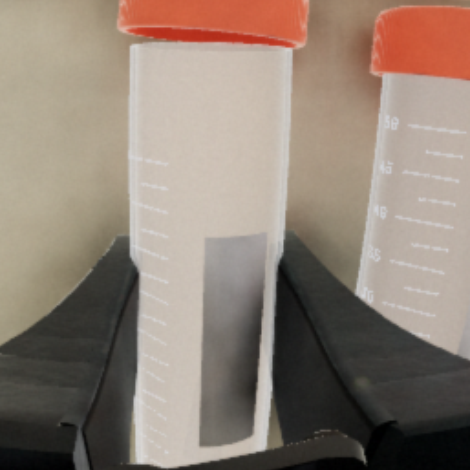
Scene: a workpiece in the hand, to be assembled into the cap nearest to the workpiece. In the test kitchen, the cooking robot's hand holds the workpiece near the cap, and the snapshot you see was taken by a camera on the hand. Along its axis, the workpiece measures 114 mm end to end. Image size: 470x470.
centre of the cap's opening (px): (211, 38)
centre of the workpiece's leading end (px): (211, 47)
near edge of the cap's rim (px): (211, 30)
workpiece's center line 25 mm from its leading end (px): (208, 181)
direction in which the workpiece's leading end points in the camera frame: [0.02, -0.99, -0.12]
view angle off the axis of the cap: 85 degrees
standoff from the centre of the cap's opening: 1.8 mm
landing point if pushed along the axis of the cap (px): (212, 38)
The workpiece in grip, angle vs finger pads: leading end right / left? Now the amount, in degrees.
0 degrees
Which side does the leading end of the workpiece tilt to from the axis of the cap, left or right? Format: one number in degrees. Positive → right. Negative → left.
-4
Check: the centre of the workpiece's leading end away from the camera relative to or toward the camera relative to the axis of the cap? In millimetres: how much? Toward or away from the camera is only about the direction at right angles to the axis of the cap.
Hard to tell from this view: probably between 6.0 mm toward and 12.0 mm away. I'd look again from closer, or from another side.
